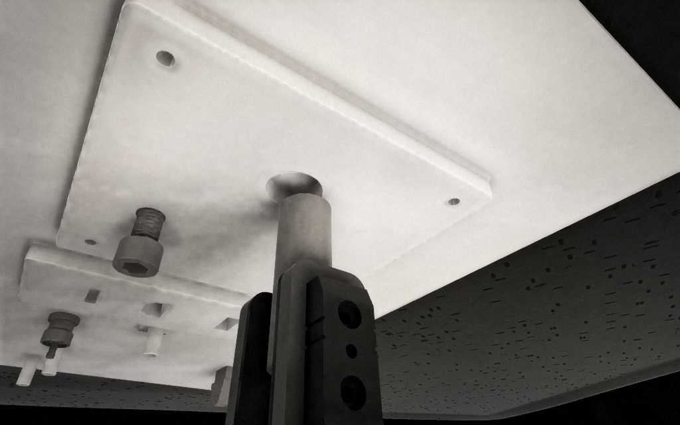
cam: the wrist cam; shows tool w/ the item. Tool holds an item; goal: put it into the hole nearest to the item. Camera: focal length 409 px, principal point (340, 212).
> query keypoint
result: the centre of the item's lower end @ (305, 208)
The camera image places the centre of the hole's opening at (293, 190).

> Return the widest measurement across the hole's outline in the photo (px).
57 px

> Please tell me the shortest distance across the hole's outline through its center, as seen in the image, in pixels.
35 px

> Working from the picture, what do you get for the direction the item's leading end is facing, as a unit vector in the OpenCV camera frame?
[-0.02, -0.81, 0.58]

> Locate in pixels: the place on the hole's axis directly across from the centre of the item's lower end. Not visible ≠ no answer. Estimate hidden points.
(293, 198)

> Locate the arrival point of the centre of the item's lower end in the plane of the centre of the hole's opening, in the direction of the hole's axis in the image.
(305, 201)

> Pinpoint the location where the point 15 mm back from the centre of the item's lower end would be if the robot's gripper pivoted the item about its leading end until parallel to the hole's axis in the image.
(303, 250)

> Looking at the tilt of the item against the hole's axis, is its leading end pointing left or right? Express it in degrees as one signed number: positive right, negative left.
0

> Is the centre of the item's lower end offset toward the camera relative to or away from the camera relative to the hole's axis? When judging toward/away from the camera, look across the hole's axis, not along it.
Away

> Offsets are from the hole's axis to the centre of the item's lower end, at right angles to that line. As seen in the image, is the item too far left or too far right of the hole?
Too far right

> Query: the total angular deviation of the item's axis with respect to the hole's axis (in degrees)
0 degrees
